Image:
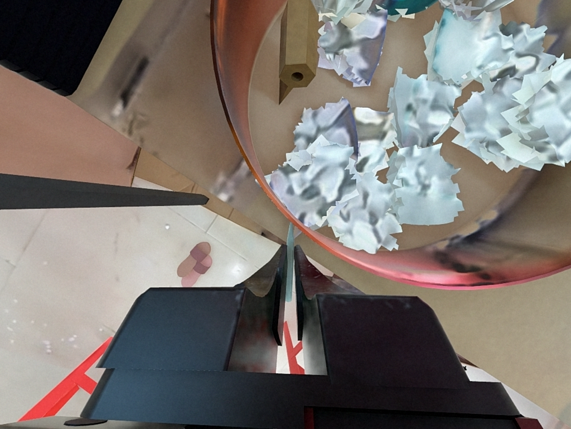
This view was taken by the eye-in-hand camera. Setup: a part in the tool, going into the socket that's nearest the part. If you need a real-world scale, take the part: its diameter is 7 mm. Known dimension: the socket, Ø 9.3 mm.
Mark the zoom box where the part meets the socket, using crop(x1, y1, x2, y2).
crop(150, 0, 400, 250)
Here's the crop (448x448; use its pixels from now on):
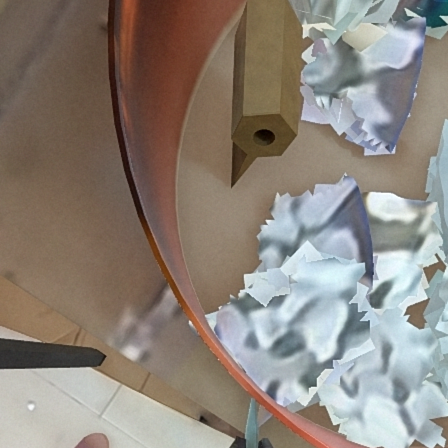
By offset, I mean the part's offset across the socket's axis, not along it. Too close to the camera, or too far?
Too far.
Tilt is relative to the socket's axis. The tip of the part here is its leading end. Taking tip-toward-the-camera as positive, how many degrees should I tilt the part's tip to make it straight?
-15 degrees
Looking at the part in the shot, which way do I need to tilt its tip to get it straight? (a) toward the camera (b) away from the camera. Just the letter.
b
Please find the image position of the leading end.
(253, 397)
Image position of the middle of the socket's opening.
(263, 137)
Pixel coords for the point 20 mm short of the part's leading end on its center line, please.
(251, 437)
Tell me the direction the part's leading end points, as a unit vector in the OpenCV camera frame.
[0.03, -0.95, -0.32]
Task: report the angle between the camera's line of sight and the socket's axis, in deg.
55°
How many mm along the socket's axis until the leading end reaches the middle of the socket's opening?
109.1 mm
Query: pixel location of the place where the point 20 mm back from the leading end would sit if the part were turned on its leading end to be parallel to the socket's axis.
(251, 441)
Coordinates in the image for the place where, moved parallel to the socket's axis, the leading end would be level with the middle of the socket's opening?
(264, 142)
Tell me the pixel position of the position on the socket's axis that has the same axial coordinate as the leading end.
(252, 398)
